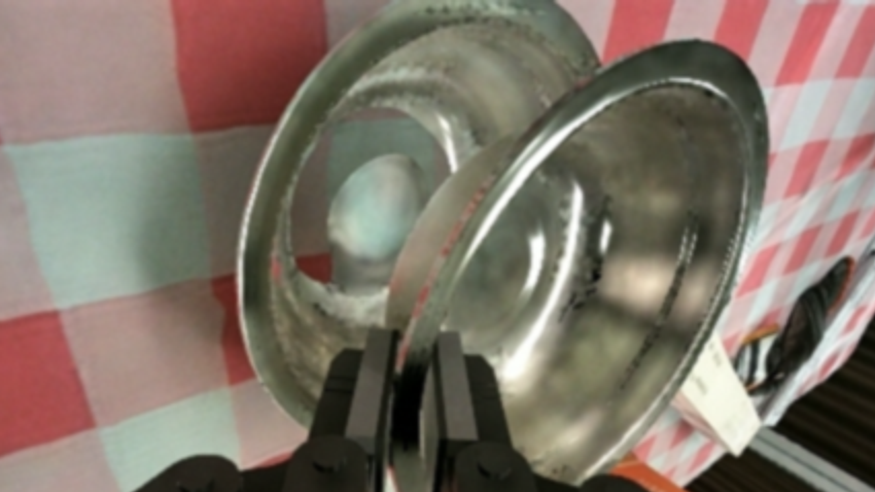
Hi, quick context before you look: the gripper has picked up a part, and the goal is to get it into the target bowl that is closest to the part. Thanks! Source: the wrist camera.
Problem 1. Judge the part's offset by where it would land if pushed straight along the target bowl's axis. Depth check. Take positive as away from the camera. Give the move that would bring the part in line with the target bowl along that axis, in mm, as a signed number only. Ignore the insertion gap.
-13.8
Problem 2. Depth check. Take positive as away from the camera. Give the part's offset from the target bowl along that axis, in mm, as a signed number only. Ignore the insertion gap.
+13.8
